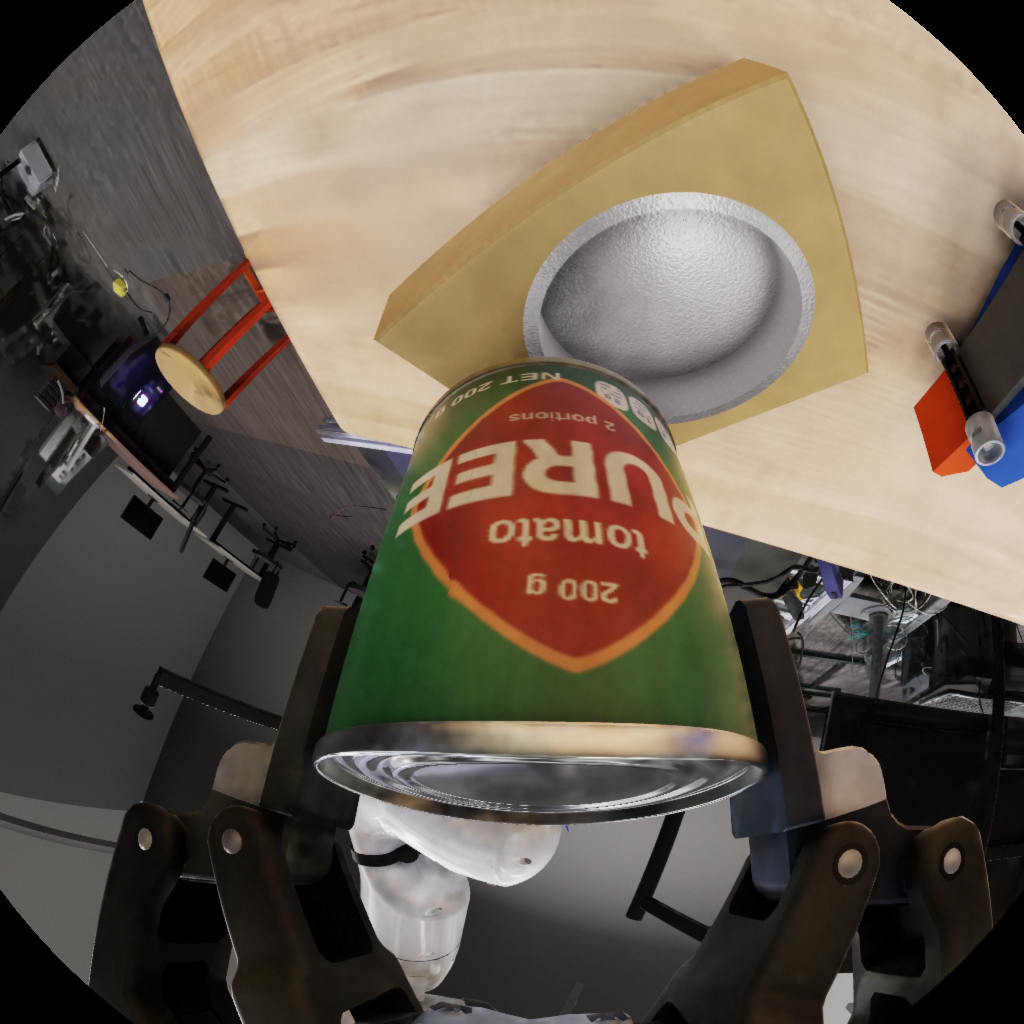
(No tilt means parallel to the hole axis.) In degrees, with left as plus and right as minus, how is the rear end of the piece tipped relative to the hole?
-3°
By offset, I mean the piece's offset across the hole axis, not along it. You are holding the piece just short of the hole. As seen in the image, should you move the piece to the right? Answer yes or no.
Yes
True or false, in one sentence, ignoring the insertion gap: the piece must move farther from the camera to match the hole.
False, it must not move farther from the camera.
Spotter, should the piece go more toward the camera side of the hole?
Yes
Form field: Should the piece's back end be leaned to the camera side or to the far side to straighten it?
The back end should be leaned 19° to the far side.
